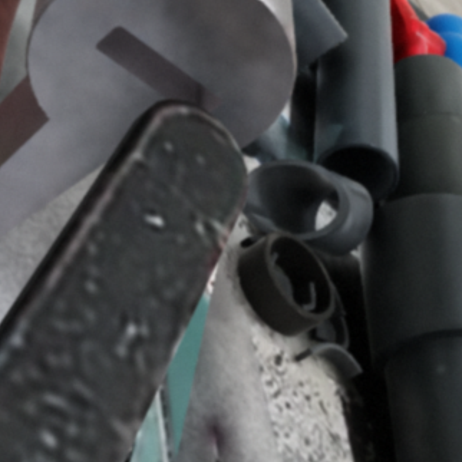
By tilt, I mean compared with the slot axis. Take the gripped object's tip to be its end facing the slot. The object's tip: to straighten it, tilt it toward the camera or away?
Toward, by 7°.

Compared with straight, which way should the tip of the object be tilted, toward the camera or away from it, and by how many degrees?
Toward the camera, 7°

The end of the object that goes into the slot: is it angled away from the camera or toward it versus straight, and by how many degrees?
Away from the camera, 7°

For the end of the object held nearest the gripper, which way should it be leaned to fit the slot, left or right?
right

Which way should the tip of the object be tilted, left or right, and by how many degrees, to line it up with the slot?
Left, 18 degrees

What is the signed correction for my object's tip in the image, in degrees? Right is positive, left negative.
-18°

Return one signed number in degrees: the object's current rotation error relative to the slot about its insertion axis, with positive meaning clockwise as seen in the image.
-3

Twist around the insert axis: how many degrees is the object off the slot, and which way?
3°, counterclockwise

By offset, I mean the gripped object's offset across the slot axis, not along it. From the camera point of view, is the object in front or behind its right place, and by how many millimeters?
Behind, 3 mm

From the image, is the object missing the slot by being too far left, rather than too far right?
No

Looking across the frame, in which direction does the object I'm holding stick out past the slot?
To the right.

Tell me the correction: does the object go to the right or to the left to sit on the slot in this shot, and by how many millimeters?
To the left, 8 millimeters
